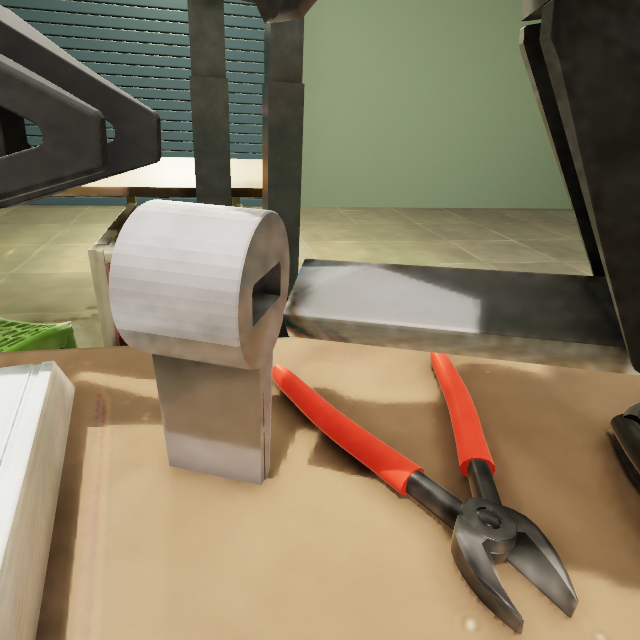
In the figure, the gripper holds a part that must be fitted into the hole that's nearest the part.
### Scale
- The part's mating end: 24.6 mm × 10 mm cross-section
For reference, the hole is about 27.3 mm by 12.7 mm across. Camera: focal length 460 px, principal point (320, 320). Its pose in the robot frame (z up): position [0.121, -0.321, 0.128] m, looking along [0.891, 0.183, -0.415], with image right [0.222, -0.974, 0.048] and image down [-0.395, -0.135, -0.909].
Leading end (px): (297, 295)
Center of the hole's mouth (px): (267, 291)
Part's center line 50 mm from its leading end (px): (469, 309)
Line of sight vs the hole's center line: 73 degrees
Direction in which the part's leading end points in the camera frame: [-0.96, -0.09, 0.27]
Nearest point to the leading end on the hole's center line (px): (298, 295)
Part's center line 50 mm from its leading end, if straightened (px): (467, 317)
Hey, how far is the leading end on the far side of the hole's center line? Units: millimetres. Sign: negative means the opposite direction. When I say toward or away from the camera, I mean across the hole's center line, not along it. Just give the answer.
-2.2
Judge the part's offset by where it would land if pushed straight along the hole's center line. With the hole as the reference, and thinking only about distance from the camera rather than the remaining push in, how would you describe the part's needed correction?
Further from the camera
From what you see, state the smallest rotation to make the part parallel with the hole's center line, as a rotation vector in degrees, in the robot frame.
[4, 0, 4]
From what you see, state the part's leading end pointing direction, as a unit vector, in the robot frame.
[0.06, 1.00, -0.07]
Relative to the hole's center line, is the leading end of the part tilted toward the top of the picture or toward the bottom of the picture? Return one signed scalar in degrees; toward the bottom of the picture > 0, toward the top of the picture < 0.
2
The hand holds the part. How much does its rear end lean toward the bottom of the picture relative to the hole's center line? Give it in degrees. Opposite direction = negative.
-2
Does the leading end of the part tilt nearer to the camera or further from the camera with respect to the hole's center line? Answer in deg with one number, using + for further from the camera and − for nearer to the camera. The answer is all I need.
5
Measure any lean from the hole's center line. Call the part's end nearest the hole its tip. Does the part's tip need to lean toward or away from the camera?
It needs to lean toward the camera.
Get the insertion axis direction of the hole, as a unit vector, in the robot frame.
[0.00, 1.00, 0.00]
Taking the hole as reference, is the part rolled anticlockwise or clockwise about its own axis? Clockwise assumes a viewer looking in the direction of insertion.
Anticlockwise
